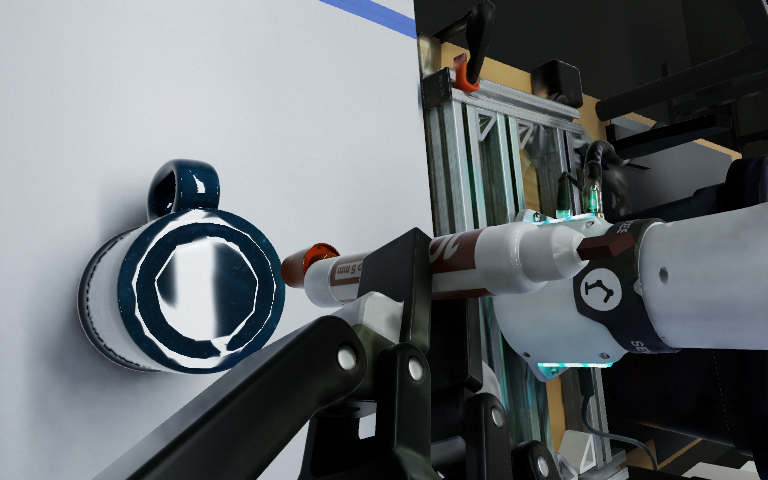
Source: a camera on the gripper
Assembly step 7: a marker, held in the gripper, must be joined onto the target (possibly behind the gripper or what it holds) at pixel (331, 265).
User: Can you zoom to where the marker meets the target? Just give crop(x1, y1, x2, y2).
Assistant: crop(280, 230, 380, 330)
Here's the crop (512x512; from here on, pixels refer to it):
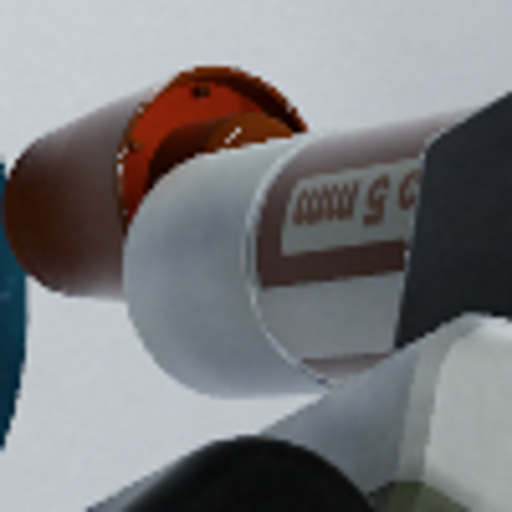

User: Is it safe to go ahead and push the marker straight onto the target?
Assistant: Not yet. Shift the marker 6.6 mm toward the top of the picture and 5.3 mm further from the camera. Then guide it straight on.

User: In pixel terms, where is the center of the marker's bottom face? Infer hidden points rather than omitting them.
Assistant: x=228, y=275

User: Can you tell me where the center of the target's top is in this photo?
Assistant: x=263, y=180

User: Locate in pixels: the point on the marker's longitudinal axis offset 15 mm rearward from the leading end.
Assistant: x=344, y=260

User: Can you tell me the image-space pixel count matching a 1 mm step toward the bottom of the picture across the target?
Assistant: 13.3

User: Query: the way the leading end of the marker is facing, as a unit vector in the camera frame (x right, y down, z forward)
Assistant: [-0.63, 0.14, 0.77]

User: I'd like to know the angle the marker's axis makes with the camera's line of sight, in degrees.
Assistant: 32°

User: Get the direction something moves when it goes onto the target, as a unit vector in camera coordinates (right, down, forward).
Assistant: [-0.64, 0.14, 0.76]

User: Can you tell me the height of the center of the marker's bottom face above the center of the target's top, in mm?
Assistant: 1.4 mm

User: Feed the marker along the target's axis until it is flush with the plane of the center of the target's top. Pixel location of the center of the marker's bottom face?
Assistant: x=218, y=277
